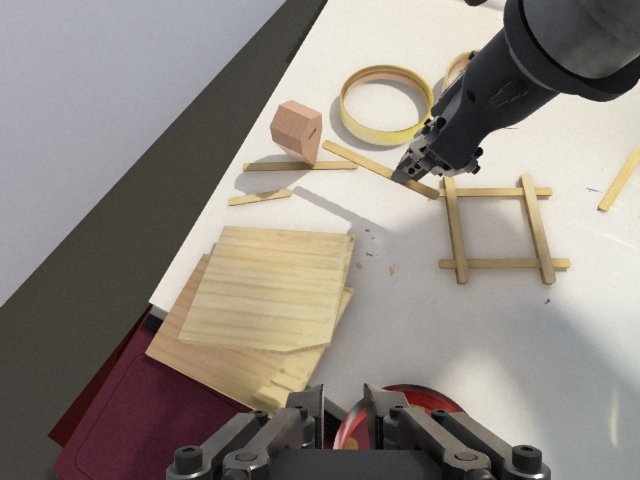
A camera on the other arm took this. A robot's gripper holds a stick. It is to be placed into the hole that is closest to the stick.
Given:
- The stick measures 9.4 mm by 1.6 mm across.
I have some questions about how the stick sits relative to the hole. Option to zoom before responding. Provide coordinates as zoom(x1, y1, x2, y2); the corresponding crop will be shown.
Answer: zoom(270, 100, 370, 200)
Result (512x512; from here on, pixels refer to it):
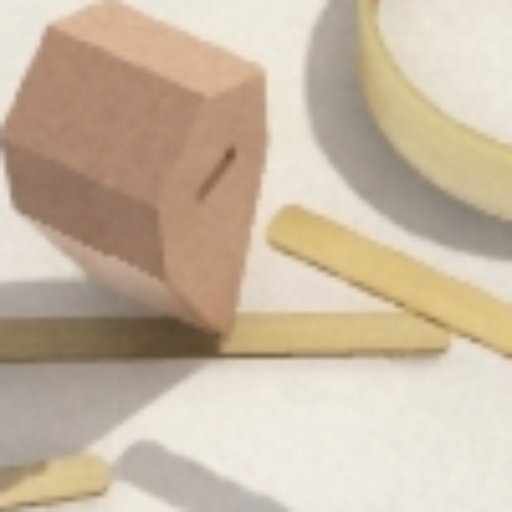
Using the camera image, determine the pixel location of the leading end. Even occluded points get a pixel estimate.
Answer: (272, 220)
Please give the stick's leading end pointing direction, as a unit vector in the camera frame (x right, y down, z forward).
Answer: [-0.85, -0.45, 0.27]
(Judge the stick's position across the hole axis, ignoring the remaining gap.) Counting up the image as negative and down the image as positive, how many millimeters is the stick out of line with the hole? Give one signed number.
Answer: +2.9 mm
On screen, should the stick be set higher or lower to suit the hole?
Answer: higher
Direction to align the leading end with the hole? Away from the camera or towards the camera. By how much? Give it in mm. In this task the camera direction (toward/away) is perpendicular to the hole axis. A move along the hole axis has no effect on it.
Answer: Can't tell exactly from this view: probably between 12.0 mm towards and 1.0 mm towards. A closer look or another angle would help.
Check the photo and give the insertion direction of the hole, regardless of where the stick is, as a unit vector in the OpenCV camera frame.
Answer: [-0.85, -0.45, 0.27]
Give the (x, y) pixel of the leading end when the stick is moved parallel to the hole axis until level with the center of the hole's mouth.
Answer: (217, 194)
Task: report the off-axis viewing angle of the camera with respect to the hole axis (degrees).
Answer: 68°
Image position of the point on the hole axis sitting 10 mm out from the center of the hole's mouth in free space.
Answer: (264, 198)
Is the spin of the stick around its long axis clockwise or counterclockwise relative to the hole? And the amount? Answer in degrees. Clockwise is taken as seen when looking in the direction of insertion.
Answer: Hard to tell from this view: probably between 21° clockwise and 23° counterclockwise. A closer look or another angle would help.
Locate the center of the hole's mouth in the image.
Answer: (215, 175)
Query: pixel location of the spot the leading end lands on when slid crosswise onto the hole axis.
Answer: (272, 201)
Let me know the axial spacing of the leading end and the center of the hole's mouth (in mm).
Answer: 11.5 mm
